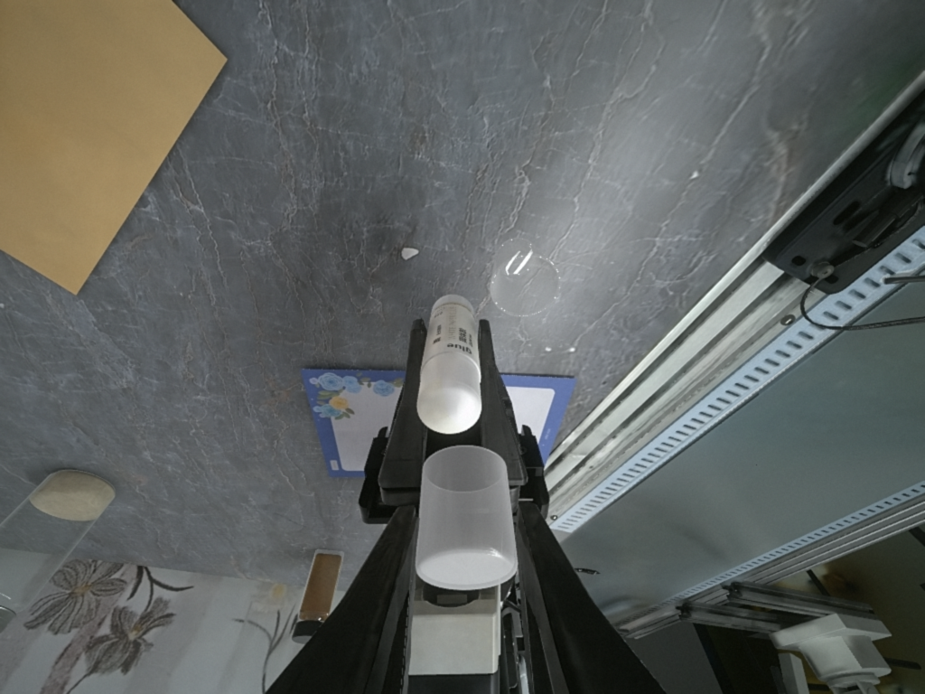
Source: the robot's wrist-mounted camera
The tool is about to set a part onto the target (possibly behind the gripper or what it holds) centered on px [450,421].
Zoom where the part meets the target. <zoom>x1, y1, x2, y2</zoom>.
<zoom>290, 300, 550, 560</zoom>
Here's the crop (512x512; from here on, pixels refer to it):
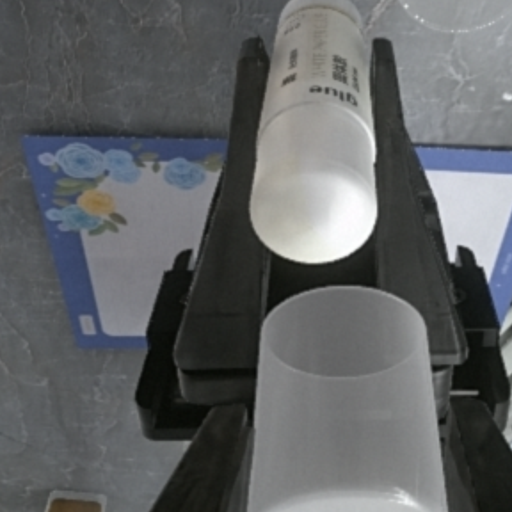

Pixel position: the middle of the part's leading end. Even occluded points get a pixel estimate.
(343, 335)

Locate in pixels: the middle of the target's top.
(316, 238)

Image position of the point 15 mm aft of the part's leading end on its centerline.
(345, 432)

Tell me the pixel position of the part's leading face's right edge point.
(425, 335)

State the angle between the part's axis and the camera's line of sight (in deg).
58°

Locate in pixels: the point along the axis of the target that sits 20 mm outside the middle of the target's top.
(315, 337)

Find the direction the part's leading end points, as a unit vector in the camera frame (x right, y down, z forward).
[-0.01, -0.62, 0.78]

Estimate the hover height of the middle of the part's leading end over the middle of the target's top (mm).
20.9 mm

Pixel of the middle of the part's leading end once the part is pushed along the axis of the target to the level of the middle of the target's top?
(341, 231)

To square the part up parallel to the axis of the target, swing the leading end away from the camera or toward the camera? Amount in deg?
0°

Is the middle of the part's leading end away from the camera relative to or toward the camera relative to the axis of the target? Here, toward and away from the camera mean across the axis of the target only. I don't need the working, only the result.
Toward
